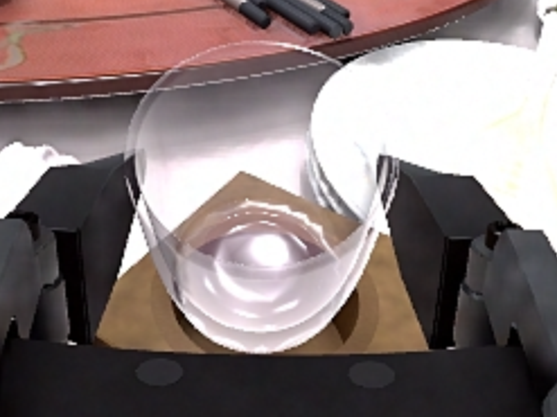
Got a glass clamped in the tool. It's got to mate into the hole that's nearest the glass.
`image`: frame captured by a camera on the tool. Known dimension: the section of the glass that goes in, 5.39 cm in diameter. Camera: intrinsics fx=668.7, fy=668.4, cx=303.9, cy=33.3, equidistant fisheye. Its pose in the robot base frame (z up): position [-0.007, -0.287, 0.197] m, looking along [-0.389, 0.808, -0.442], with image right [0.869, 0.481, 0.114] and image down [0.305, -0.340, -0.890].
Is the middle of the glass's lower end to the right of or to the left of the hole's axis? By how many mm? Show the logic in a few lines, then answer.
Leading end at (259, 271), hole at (265, 295)
Gap along the axis ≈ 10.3 mm
Pushed straight in, it lands at (256, 294)
Its miss has a component of 9.2 px to the left
Scale that way ≈ 3.42 px/mm
Offset = 9.2 / 3.42 = 2.7 mm
Answer: Left, 2.7 mm

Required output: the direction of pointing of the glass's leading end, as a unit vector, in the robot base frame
[-0.15, 0.35, -0.93]

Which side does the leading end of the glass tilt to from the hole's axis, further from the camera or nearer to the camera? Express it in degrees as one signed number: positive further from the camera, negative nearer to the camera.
+22

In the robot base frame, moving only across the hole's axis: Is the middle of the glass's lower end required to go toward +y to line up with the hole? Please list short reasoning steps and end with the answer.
Move to the right ≈ 2.7 mm, along [0.89, 0.45, 0.00]
Move further from the camera ≈ 0.3 mm, along [-0.45, 0.89, 0.00]
y: 2.7 × 0.45 + 0.3 × 0.89 = 1.5 mm
Answer: Yes

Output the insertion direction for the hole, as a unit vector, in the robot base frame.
[0.00, 0.00, -1.00]

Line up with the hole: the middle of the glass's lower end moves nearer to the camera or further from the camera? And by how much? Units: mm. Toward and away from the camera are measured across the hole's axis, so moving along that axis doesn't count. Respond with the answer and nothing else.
Further, 0.3 mm

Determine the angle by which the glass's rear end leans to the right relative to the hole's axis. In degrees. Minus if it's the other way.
-2
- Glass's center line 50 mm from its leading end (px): (260, 190)
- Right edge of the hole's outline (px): (359, 304)
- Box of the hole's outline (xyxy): [170, 231, 359, 371]
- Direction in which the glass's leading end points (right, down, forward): [-0.07, 0.66, 0.75]
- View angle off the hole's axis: 41 degrees
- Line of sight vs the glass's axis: 21 degrees
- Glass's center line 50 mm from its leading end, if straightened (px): (274, 129)
